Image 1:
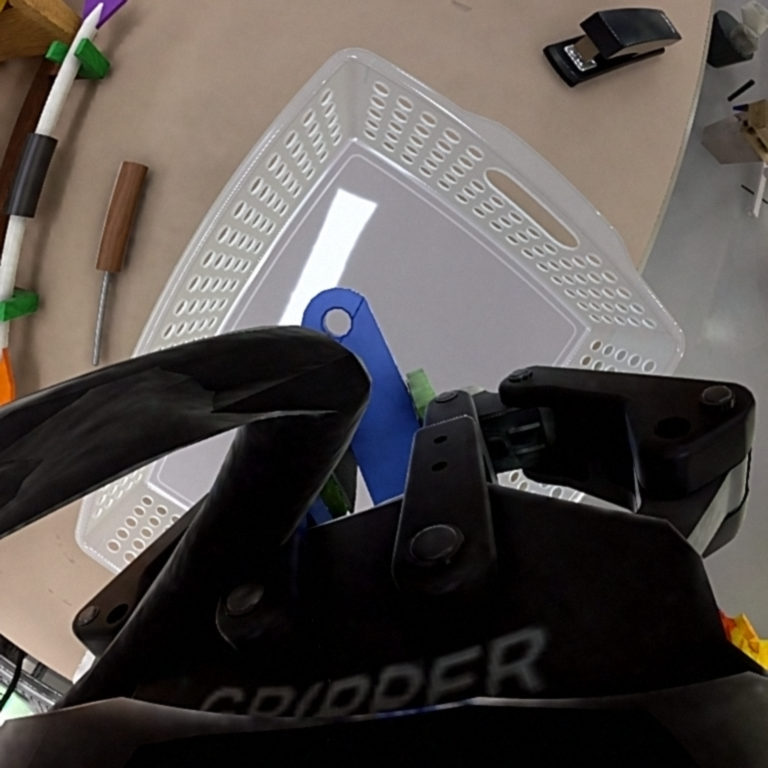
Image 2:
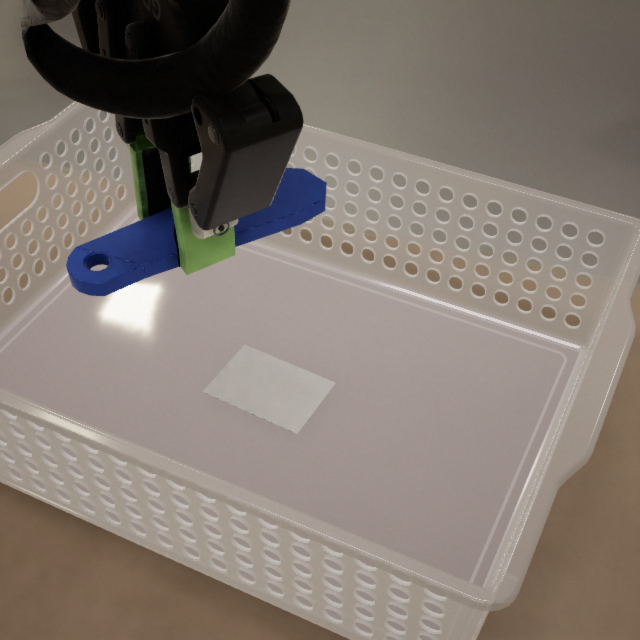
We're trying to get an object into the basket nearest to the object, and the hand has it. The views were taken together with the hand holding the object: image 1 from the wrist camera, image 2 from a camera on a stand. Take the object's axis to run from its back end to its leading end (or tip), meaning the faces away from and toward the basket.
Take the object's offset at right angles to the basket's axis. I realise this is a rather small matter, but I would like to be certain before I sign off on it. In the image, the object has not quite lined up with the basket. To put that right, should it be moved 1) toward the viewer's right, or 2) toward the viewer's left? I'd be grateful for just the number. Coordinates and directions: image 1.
2
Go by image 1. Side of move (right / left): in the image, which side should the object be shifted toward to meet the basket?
Left
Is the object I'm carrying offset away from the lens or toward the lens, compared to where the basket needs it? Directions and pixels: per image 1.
It's offset toward the lens.
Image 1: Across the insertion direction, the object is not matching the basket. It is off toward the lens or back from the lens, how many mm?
Toward the lens, 19.1 mm.
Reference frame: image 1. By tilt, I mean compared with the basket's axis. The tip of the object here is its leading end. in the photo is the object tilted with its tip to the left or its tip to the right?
right
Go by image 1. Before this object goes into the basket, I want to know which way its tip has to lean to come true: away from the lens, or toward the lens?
Toward the lens
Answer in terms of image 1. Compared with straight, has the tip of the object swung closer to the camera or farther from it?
farther
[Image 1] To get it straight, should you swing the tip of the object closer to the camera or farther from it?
closer
